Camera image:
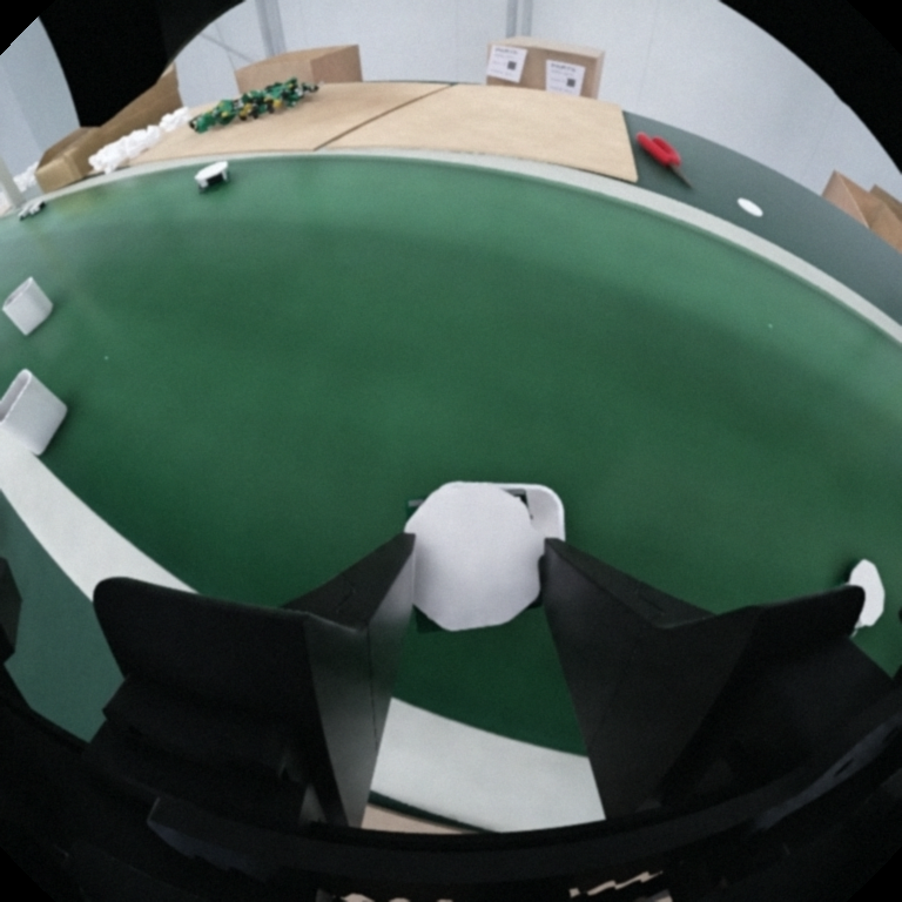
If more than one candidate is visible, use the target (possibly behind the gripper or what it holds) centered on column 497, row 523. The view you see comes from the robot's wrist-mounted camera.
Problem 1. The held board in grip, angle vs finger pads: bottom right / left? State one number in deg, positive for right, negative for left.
-1
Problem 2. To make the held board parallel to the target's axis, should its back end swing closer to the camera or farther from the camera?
Farther
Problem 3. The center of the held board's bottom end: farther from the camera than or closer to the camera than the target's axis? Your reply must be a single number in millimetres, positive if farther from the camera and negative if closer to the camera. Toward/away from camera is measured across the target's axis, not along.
-14.2
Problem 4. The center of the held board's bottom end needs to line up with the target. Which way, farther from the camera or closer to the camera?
Farther
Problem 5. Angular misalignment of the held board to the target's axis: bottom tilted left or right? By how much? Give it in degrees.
6° left
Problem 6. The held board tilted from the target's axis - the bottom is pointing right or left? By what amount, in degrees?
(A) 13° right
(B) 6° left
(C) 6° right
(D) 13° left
B
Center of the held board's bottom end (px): [473, 558]
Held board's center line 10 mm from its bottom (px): [478, 554]
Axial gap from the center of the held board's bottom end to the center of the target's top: 7.4 mm
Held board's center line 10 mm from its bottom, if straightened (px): [475, 550]
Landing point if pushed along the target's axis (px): [472, 563]
